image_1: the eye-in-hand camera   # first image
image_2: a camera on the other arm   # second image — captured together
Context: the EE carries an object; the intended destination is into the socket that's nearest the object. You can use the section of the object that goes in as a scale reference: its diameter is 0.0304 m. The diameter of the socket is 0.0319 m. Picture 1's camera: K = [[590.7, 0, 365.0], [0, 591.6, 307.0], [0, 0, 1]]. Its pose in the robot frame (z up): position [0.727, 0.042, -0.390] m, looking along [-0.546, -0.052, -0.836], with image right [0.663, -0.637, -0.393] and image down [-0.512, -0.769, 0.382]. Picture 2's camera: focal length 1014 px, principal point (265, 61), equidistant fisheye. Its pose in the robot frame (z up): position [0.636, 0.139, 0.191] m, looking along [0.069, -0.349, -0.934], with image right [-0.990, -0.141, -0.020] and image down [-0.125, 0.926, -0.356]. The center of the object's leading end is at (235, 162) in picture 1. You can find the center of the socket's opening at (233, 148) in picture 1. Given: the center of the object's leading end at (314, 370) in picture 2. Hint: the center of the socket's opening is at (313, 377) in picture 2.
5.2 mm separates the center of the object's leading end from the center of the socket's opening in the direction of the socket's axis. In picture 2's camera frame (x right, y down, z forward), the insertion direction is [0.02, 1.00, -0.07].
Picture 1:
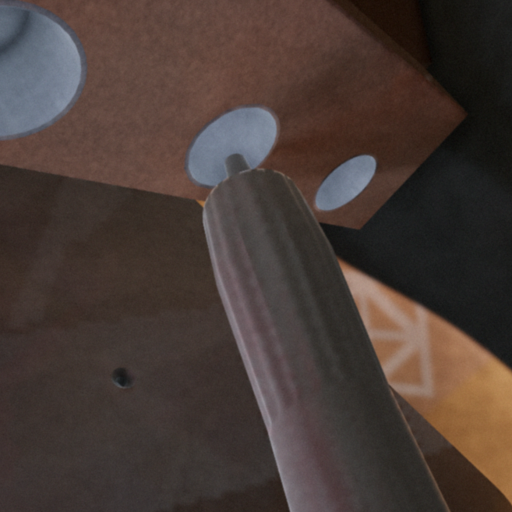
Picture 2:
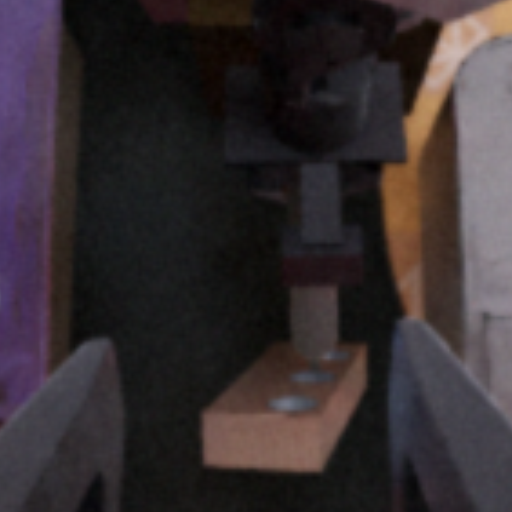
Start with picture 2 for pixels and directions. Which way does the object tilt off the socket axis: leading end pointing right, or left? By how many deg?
0°
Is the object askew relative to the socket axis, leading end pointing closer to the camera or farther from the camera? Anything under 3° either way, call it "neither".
farther
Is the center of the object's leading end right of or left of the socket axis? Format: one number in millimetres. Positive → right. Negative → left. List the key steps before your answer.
Leading end at (314, 370), socket at (313, 377)
Gap along the axis ≈ 5.2 mm
Pushed straight in, it lands at (315, 377)
Its miss has a component of 2.0 px right
Scale that way ≈ 1.39 px/mm
Offset = 2.0 / 1.39 = 1.4 mm
So: 1.4
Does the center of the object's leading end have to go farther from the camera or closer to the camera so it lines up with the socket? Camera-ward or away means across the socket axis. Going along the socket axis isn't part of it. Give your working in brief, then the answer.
Picture 2: leading end at (314, 370), socket at (313, 377)
Picture 1: leading end at (235, 162), socket at (233, 148)
Let g be the gap along the axis, d the offset away from picture 2's camera, and s the offset to the right in picture 2
s ≈ 1.5 mm
In picture 2 it looks 4.5 mm out along the axis: 0.97 g + 0.24 d = 4.5
In picture 1 it looks -2.4 mm across the axis (right is positive): 0.56 d - 0.83 s = -2.4
Solving: g = 5.1 mm, d = -2.1 mm
So: farther
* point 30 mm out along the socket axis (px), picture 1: (285, 215)
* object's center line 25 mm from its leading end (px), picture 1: (256, 217)
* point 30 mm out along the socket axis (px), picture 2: (312, 336)
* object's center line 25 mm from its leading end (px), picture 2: (314, 341)
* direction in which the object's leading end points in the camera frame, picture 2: [0.04, 0.96, 0.27]
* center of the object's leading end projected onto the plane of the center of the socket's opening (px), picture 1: (226, 151)
